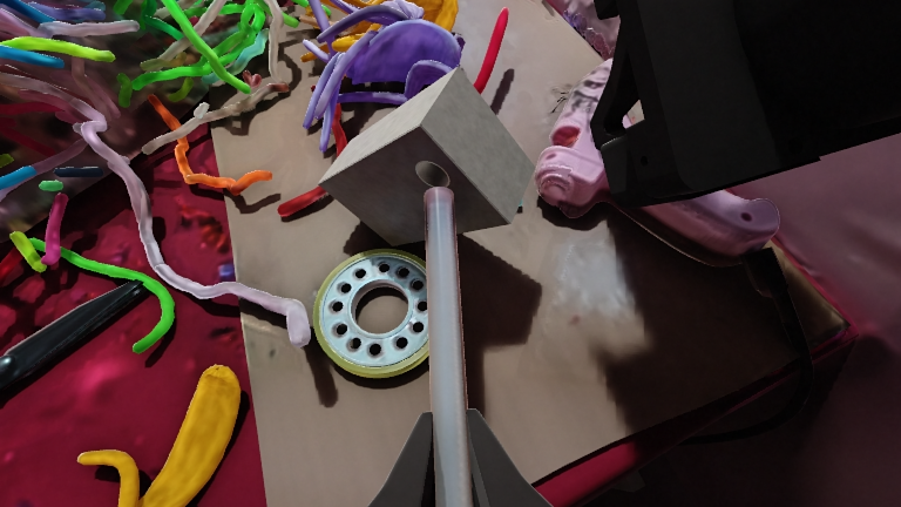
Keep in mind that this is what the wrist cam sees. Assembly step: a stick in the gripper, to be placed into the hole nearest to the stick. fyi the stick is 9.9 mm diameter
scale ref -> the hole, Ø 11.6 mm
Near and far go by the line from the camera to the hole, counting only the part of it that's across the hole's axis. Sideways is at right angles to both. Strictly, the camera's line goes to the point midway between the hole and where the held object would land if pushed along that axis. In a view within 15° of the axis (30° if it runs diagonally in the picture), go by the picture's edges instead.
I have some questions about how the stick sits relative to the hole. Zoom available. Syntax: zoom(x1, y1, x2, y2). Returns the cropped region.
zoom(320, 130, 520, 330)
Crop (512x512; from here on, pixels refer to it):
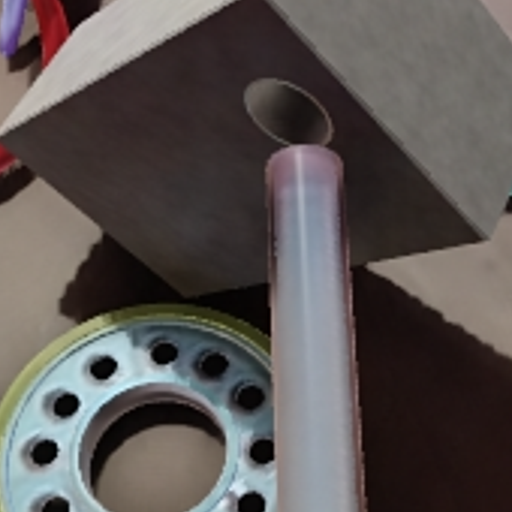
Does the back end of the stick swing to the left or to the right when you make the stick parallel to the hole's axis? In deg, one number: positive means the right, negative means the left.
-27
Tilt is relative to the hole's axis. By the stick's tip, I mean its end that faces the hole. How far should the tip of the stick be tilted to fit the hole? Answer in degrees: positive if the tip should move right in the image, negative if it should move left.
+27°
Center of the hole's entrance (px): (288, 115)
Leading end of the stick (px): (304, 165)
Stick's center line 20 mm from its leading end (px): (311, 305)
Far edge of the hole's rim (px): (276, 137)
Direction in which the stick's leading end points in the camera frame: [-0.05, -0.92, 0.39]
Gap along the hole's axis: 5.0 mm
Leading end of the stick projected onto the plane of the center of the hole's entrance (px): (320, 138)
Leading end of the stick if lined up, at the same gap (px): (272, 143)
